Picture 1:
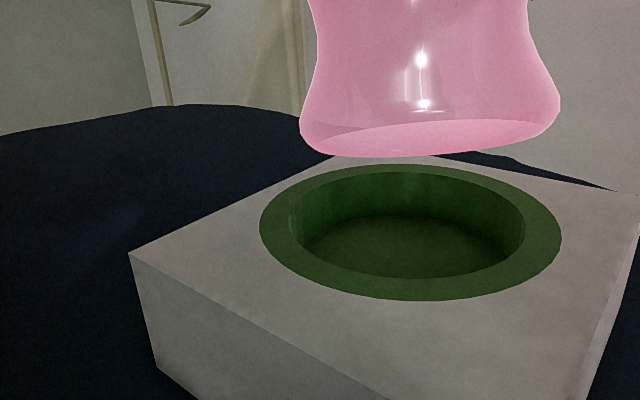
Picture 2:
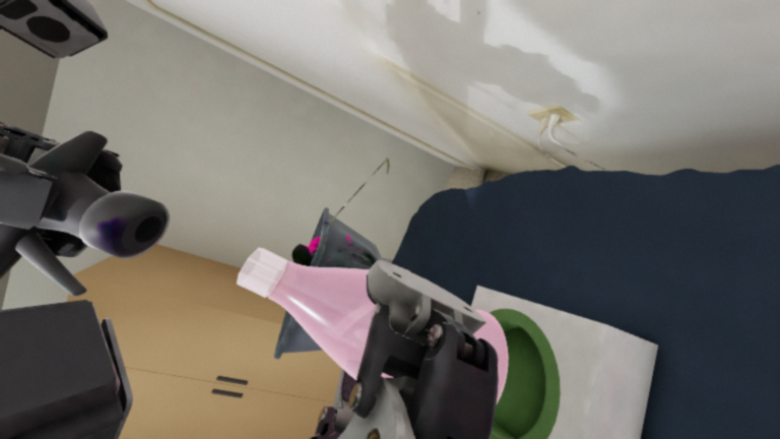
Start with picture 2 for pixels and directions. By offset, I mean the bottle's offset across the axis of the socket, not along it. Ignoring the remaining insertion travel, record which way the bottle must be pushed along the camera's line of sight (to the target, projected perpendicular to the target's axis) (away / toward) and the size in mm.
Away, 5.1 mm

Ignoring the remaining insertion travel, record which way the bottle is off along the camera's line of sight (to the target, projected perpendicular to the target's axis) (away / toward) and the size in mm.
Toward, 5.1 mm

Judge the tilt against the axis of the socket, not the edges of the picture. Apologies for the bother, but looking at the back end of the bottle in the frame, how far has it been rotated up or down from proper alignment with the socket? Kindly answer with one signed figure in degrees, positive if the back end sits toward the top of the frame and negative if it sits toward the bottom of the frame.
+7°

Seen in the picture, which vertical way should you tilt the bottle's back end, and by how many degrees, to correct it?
Down, 7°

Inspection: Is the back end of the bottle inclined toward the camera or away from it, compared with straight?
The back end is inclined 7° away from the camera.
